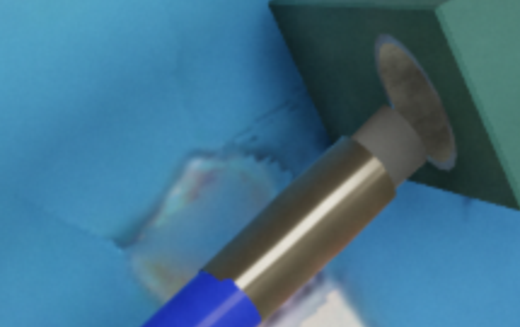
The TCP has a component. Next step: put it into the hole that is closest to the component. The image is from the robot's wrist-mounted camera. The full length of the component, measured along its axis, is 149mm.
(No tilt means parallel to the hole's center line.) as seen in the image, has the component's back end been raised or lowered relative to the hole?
it's been lowered.
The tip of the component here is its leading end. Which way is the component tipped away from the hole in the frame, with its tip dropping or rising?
rising
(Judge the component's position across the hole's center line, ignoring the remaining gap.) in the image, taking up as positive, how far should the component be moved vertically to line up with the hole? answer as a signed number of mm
+2.5 mm
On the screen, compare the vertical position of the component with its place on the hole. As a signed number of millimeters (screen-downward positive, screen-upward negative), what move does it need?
-2.5 mm
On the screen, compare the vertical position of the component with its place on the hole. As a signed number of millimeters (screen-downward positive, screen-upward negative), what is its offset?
+2.5 mm
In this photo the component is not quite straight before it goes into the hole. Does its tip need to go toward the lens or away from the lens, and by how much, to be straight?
Toward the lens, 4°
